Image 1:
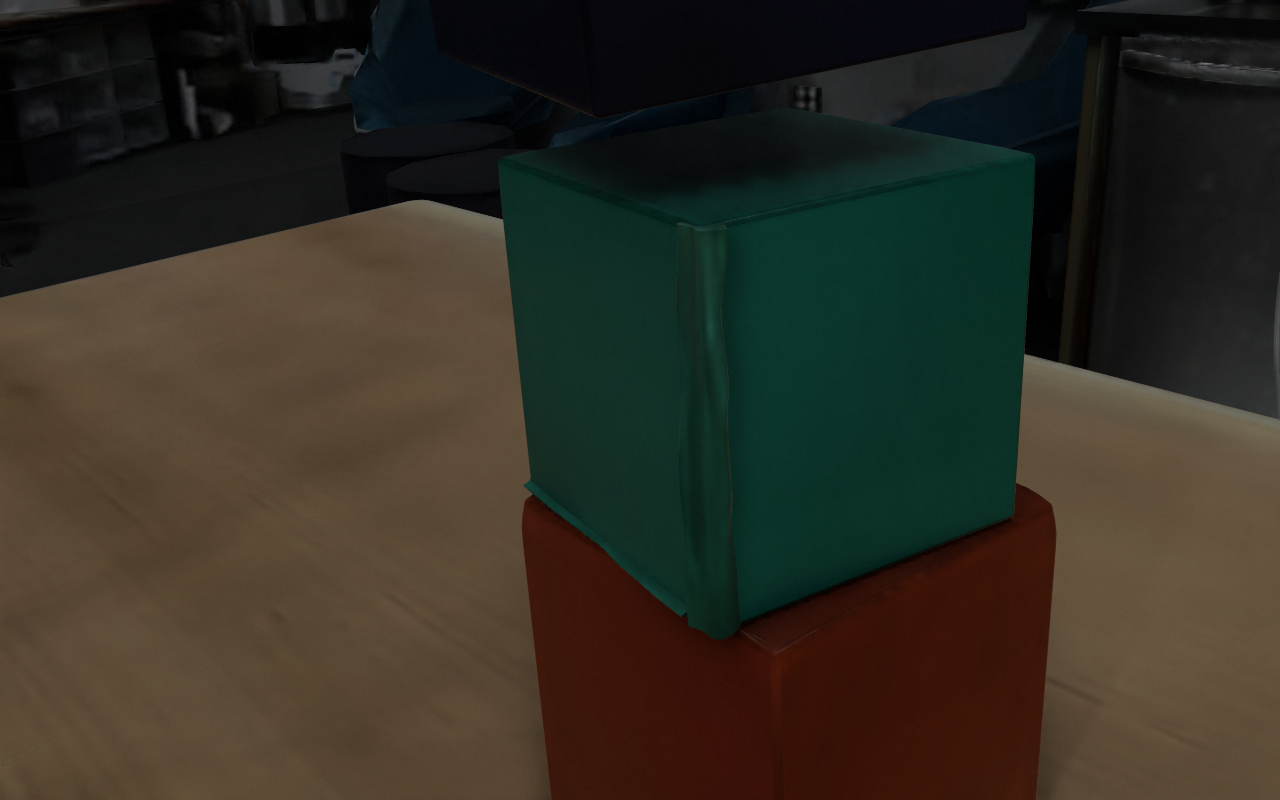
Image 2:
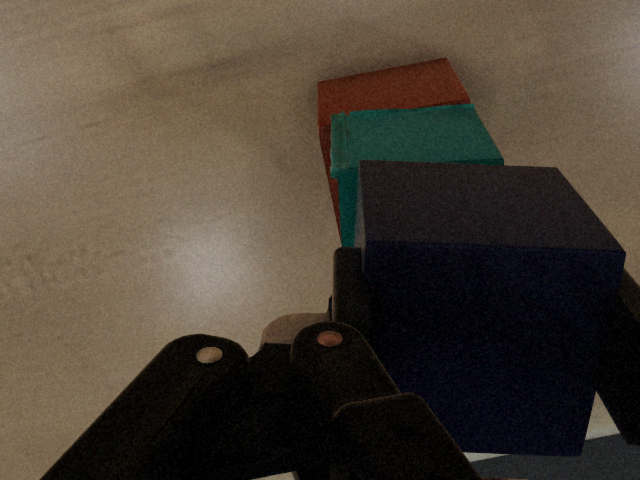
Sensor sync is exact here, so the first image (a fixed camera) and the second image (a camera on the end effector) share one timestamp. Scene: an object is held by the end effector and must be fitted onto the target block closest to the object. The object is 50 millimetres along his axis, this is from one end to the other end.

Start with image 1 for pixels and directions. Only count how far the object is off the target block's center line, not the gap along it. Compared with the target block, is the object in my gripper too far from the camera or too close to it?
It's too far from the camera.
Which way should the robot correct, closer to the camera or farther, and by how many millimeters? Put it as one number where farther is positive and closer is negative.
-4 mm
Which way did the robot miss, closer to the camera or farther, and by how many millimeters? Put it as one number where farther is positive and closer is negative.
+4 mm
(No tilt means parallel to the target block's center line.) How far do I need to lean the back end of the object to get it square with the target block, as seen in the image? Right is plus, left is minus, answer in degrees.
2.3°
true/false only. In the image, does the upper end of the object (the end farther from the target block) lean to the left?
true
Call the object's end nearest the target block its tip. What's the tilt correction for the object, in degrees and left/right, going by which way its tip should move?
2.3° left
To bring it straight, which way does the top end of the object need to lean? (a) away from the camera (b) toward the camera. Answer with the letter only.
a
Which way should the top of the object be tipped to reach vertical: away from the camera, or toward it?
away
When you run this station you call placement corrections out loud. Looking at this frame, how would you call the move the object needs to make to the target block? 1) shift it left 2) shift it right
2
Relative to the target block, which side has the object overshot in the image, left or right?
Left
